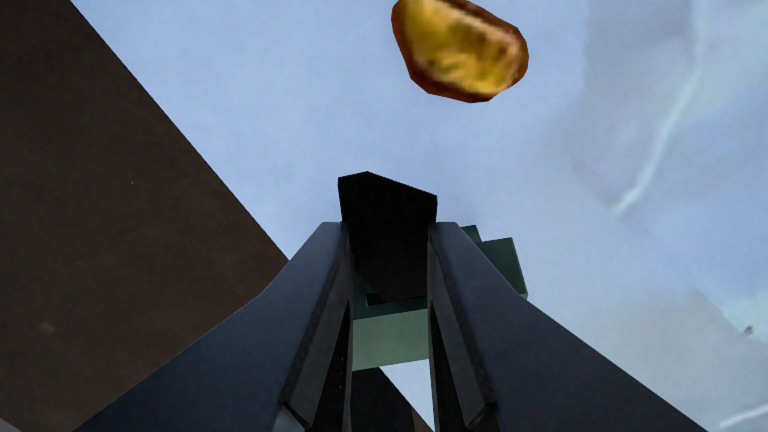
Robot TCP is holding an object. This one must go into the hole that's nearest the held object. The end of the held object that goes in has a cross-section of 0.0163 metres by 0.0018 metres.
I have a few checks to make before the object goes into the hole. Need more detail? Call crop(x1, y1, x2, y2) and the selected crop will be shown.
crop(250, 90, 520, 360)
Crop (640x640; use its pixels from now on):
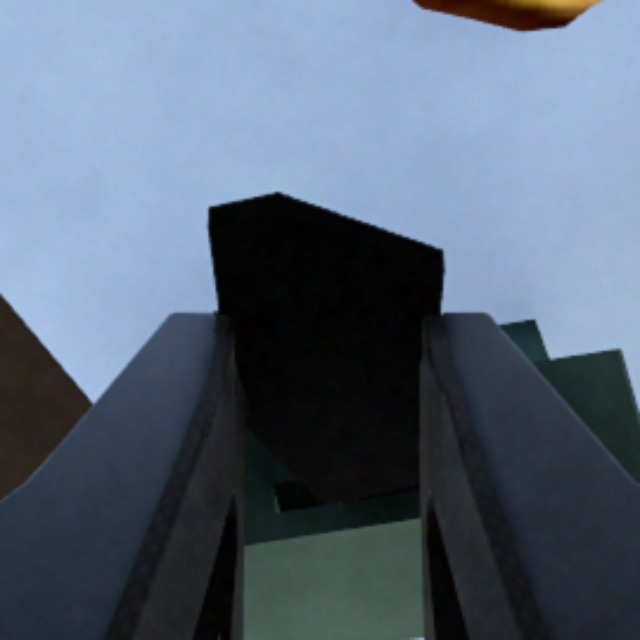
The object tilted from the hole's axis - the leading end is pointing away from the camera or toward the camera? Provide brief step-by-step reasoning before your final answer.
Leading end at (356, 494)
30 mm back along its center line: (300, 271)
If it were straight, that would be at (334, 314)
The difference has a component of 49.3 px away from the camera
At about 11.8 px/mm, that's 49.3 / 11.8 = 4.2 mm
Its tail end leans asin(4.2 / 30) = 8° that way, so its leading end points toward the camera
So: Toward
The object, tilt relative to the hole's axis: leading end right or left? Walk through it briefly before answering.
Leading end at (356, 494)
30 mm back along its center line: (300, 271)
If it were straight, that would be at (334, 314)
The difference has a component of 29.8 px left
At about 14.01 px/mm, that's 29.8 / 14.01 = 2.1 mm
Its tail end leans asin(2.1 / 30) = 4° that way, so its leading end points right
So: Right
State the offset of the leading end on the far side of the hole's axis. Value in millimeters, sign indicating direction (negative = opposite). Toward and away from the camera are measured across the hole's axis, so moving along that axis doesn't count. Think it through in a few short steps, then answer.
Leading end at (356, 494), hole at (370, 483)
Gap along the axis ≈ 3.0 mm
Pushed straight in, it lands at (358, 509)
Its miss has a component of 24.2 px toward the camera
Scale that way ≈ 10.25 px/mm
Offset = 24.2 / 10.25 = 2.4 mm
So: -2.4
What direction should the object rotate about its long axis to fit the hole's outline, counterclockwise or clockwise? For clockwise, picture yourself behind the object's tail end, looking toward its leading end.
Counterclockwise
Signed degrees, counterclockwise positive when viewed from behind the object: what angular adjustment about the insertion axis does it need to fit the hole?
+7
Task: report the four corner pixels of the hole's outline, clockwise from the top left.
(272, 483), (463, 454), (469, 482), (276, 512)
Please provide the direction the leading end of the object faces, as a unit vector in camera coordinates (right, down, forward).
[0.15, 0.63, 0.76]
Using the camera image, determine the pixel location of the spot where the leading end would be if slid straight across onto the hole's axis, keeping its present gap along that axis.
(368, 468)
